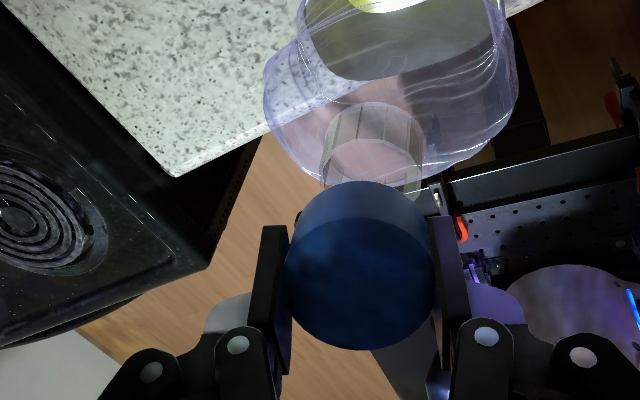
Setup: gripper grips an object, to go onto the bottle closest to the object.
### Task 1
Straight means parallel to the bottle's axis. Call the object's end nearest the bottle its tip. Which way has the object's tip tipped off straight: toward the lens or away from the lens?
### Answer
Away from the lens, by 17°.
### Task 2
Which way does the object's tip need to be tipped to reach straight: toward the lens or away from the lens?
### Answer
Toward the lens, by 17°.
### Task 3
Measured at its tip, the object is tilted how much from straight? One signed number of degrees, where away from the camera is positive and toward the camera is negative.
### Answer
+17°
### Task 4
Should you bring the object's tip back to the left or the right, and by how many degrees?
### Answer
The right, 2°
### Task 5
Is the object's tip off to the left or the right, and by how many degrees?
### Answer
The left, 2°
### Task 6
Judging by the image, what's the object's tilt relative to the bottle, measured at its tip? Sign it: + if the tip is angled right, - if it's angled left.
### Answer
-2°
